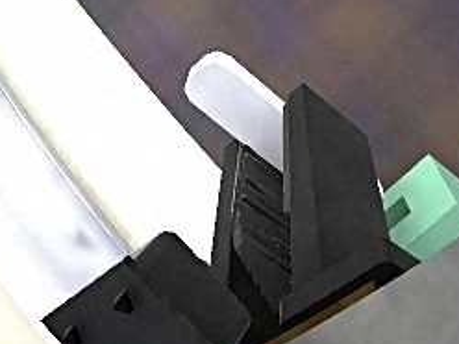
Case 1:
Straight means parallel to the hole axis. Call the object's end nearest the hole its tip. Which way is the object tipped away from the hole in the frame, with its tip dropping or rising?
dropping
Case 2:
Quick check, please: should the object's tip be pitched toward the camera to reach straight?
No
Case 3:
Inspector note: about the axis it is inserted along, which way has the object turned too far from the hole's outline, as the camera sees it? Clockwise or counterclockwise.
clockwise
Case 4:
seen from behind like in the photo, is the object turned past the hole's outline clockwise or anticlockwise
clockwise
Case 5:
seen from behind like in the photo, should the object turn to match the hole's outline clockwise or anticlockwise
anticlockwise
